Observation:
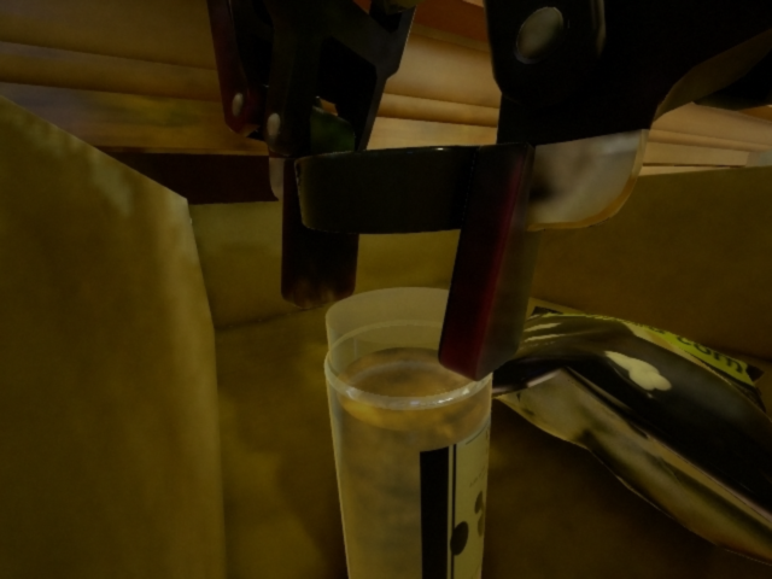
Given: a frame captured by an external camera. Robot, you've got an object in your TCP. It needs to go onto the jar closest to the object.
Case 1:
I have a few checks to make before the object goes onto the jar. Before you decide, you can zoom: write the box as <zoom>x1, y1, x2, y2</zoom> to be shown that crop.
<zoom>240, 110, 560, 430</zoom>
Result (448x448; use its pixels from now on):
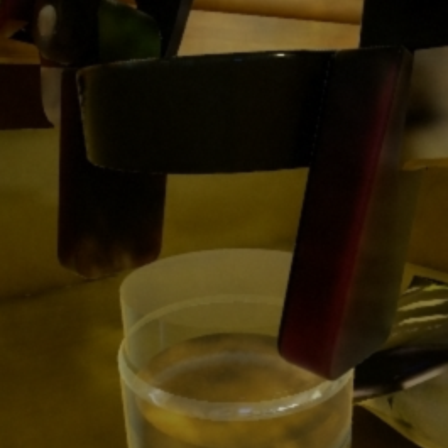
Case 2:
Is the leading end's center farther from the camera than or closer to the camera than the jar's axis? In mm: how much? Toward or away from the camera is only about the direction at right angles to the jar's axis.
closer, 0.4 mm
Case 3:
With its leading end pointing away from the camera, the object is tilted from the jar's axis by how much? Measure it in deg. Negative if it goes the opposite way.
4
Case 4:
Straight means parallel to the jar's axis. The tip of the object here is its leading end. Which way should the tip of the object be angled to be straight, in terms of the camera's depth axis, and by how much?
Toward the camera, 4°
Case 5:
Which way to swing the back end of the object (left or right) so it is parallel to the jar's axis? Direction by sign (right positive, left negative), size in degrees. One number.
0
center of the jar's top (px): (231, 277)
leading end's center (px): (229, 147)
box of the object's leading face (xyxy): [87, 132, 378, 175]
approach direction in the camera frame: [0.04, 0.96, 0.29]
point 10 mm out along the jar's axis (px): (230, 222)
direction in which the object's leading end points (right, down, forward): [0.05, 0.93, 0.36]
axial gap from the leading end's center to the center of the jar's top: 22.3 mm
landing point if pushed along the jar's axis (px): (232, 278)
